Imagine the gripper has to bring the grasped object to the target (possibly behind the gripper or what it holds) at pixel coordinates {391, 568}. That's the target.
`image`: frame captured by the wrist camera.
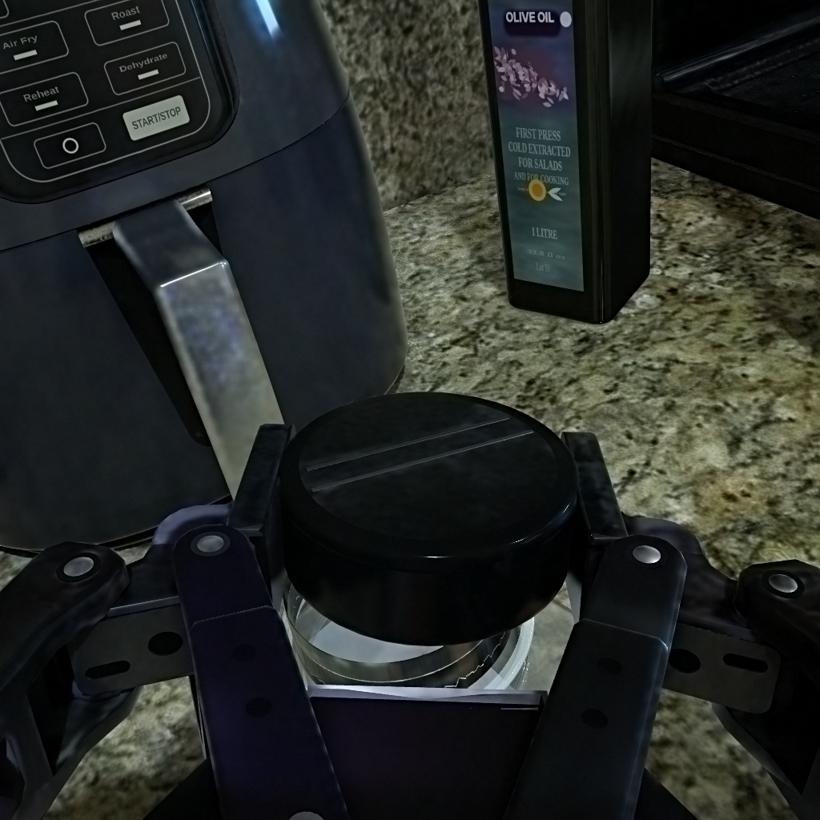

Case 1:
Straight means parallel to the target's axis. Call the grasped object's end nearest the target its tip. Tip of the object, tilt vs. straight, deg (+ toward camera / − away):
6°

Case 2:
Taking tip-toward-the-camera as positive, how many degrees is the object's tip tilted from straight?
6 degrees

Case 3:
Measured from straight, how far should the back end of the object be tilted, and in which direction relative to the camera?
6°, toward the camera

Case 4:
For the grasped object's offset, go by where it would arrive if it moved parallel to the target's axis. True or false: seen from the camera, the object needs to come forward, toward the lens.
False

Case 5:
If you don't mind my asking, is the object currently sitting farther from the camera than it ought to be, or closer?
closer

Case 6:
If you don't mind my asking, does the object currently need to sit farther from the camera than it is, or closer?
farther

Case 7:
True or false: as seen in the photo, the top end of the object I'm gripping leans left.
False

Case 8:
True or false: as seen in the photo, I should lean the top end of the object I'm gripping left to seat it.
True

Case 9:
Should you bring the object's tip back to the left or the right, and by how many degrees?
The right, 11°

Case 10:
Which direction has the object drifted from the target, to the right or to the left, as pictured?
It has drifted to the right.

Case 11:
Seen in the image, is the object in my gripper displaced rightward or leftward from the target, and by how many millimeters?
Rightward, 8 mm
